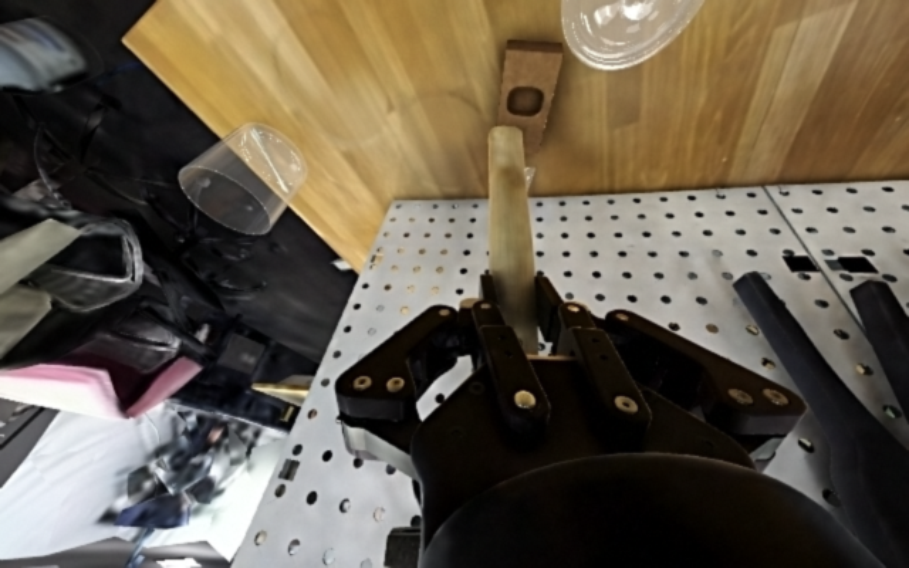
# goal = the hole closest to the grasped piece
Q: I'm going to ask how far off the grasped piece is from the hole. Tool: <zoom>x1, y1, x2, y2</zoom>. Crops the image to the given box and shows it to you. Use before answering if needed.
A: <zoom>430, 40, 610, 220</zoom>
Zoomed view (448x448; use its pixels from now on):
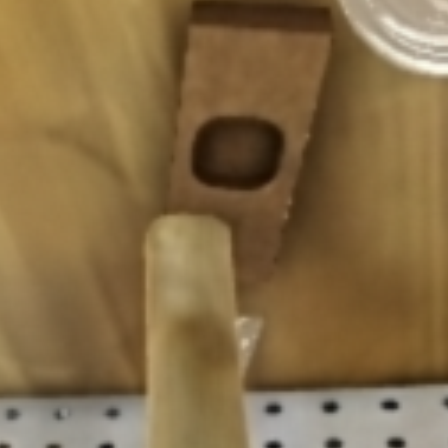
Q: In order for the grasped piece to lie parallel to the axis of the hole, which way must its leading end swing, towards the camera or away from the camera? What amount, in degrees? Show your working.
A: If it were straight, the grasped piece would be seen about 26° from end-on
It's seen about 36° from end-on
Its back end leans 36 - 26 = 10° away from the camera, so its leading end points towards the camera
=> Away, 10°
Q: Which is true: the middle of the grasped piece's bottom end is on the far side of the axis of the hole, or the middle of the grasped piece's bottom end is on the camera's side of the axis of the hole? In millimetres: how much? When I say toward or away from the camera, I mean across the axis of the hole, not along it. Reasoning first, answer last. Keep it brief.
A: Leading end at [186, 239], hole at [236, 154]
Gap along the axis ≈ 32.2 mm
Pushed straight in, it lands at [192, 195]
Its miss has a component of 40.9 px away from the camera
Scale that way ≈ 3.09 px/mm
Offset = 40.9 / 3.09 = 13.2 mm
=> Far side, 13.2 mm
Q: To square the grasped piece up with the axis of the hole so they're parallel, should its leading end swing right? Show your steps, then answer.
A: Leading end at [186, 239]
50 mm back along its center line: [191, 348]
If it were straight, that would be at [175, 325]
The difference has a component of 17.0 px right
At about 3.43 px/mm, that's 17.0 / 3.43 = 5.0 mm
Its back end leans asin(5.0 / 50) = 6° that way, so its leading end points left
=> Yes
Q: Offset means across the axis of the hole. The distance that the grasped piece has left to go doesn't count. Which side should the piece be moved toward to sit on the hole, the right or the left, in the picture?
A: right
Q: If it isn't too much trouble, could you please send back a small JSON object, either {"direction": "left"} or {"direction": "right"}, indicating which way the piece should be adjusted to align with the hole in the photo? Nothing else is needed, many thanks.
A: {"direction": "right"}
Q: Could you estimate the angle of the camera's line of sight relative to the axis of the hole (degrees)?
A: 21°
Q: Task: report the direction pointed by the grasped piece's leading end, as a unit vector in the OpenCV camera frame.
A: [0.05, -0.89, 0.46]
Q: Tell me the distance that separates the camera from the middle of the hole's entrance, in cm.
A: 29.5 cm
